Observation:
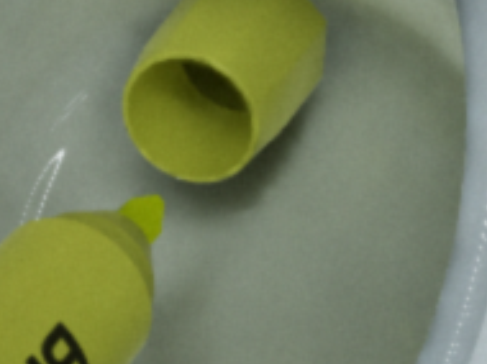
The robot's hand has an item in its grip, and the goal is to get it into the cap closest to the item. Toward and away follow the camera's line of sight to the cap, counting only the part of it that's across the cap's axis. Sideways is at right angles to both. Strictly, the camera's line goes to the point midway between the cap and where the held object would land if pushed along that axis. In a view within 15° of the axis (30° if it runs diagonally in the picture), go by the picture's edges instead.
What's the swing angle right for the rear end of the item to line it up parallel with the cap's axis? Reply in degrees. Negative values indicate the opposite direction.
+3

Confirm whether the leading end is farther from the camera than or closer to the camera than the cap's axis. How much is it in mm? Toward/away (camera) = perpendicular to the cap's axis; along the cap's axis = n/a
2.9 mm closer

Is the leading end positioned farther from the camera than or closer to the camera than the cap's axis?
Closer

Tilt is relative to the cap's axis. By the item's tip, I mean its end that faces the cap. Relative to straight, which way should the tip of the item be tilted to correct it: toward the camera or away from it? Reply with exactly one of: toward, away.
away

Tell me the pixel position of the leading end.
[149, 207]

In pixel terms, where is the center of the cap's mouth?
[189, 118]

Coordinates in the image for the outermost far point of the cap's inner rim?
[155, 162]

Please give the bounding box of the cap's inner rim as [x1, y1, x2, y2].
[127, 58, 252, 177]

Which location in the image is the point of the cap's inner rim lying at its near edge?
[223, 73]

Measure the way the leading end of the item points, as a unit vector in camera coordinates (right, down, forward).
[0.40, -0.39, 0.83]

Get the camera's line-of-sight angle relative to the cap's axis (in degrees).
34

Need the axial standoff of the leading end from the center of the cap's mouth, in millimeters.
21.2

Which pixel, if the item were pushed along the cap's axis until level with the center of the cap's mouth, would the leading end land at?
[219, 113]
